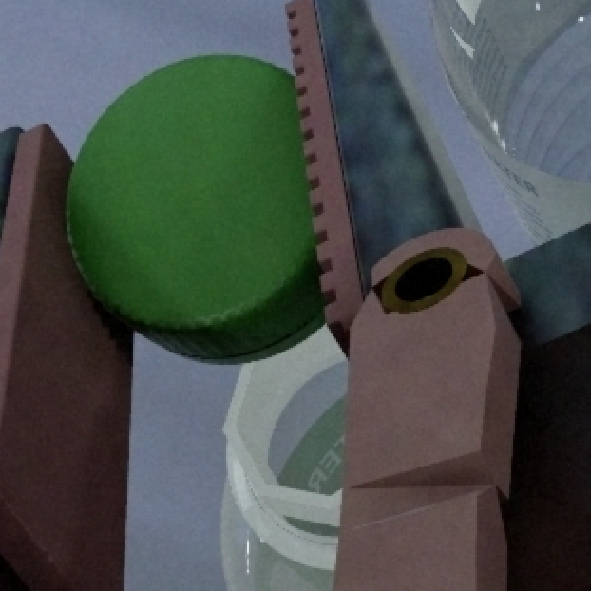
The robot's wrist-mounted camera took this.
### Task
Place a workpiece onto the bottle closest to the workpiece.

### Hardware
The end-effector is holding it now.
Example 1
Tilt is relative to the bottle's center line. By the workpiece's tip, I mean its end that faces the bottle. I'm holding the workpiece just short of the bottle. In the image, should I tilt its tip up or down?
Down
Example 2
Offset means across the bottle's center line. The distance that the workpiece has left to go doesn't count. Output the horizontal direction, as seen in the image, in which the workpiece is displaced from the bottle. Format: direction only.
right
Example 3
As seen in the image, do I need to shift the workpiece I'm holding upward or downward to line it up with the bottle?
downward
